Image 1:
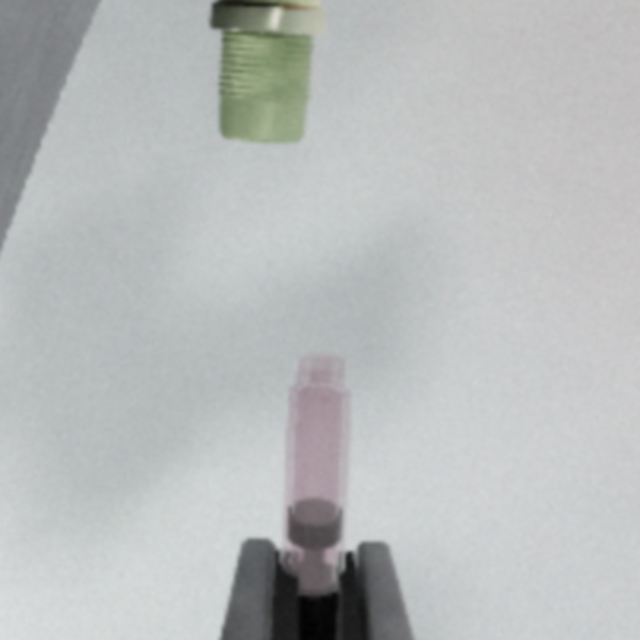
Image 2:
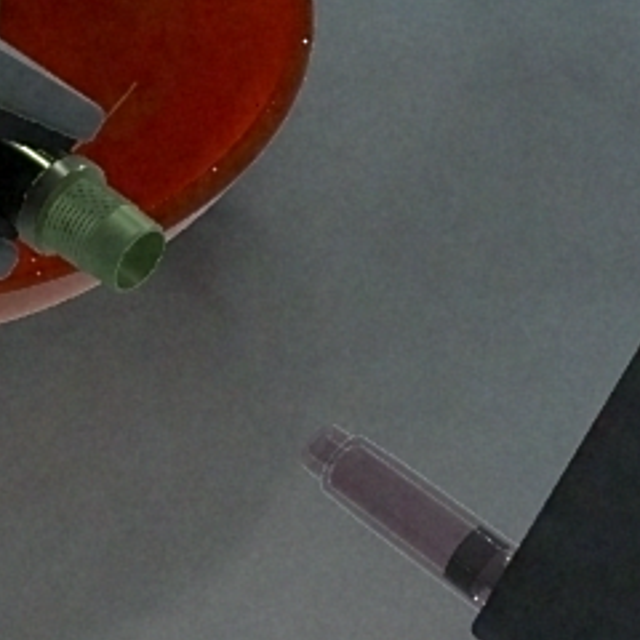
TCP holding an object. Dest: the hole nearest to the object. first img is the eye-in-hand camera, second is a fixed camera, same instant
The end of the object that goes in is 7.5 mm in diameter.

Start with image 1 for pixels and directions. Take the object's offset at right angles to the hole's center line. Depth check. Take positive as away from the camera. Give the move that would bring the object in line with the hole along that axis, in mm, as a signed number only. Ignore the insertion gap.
-6
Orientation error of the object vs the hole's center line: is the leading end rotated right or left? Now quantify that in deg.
Left, 1°
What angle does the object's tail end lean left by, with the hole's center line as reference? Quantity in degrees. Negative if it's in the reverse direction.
-1
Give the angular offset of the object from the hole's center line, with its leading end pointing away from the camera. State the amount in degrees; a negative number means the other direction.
-1
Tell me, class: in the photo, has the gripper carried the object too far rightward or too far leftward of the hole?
It has carried it too far rightward.
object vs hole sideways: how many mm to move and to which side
7 mm, left
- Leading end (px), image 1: (321, 362)
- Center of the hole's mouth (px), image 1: (261, 137)
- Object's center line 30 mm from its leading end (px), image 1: (312, 580)
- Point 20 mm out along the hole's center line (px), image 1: (252, 331)
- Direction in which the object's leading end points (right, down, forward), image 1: [0.05, -0.99, -0.12]
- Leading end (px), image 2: (317, 444)
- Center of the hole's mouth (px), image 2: (140, 260)
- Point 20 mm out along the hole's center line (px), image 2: (281, 360)
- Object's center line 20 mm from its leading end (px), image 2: (466, 554)
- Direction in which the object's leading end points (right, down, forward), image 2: [-0.77, -0.52, 0.37]
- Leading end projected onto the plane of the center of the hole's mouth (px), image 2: (141, 317)
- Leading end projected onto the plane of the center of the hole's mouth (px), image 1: (335, 134)
